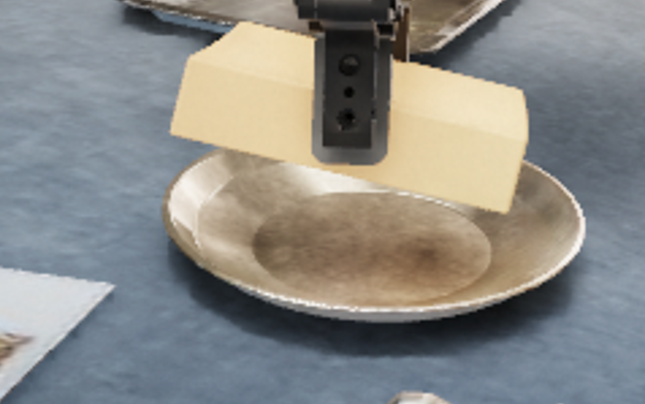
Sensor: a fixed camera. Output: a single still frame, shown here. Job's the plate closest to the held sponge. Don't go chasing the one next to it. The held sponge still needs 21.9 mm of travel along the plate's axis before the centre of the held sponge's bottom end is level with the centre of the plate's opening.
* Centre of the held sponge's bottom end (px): (356, 143)
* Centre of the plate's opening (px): (382, 200)
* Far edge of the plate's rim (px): (388, 129)
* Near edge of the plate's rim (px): (374, 305)
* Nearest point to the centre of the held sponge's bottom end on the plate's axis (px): (389, 139)
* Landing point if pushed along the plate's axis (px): (349, 207)
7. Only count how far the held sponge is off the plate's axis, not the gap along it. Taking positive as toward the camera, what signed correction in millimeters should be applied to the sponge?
-6.3 mm
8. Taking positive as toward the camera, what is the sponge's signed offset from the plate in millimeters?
+6.3 mm
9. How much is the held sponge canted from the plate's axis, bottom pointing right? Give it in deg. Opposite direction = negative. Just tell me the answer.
-8
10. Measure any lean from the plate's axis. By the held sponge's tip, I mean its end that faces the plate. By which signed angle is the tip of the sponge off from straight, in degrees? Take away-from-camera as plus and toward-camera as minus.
-5°
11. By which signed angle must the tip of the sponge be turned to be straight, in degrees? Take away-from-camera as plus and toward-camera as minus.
+5°
